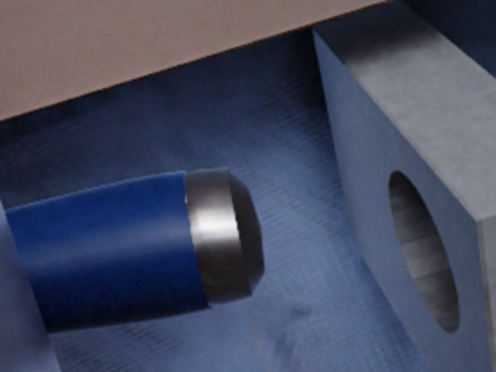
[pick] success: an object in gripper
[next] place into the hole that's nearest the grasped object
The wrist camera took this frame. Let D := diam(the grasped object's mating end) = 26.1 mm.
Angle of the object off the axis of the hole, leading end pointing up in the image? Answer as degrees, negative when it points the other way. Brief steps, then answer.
Leading end at (261, 227)
30 mm back along its center line: (106, 256)
If it were straight, that would be at (108, 272)
The difference has a component of 16.4 px up in the image
At about 5.33 px/mm, that's 16.4 / 5.33 = 3.1 mm
Its tail end leans asin(3.1 / 30) = 6° that way, so its leading end points down in the image
Final answer: -6
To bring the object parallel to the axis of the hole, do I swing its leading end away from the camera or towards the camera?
Away
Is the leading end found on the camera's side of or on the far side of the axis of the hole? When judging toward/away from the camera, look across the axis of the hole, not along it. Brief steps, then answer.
Leading end at (261, 227), hole at (421, 250)
Gap along the axis ≈ 27.6 mm
Pushed straight in, it lands at (402, 185)
Its miss has a component of 3.8 px towards the camera
Scale that way ≈ 1.32 px/mm
Offset = 3.8 / 1.32 = 2.9 mm
Final answer: Camera's side
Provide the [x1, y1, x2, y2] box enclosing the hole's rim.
[388, 171, 459, 333]
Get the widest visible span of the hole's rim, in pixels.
172 px
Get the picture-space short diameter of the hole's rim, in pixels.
41 px
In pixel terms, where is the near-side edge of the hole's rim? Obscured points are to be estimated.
(444, 247)
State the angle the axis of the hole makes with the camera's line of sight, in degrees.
76°
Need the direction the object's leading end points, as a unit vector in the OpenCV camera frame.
[0.97, -0.20, -0.12]
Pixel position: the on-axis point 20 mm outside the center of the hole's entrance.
(319, 280)
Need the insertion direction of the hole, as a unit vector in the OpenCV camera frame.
[0.96, -0.28, -0.01]
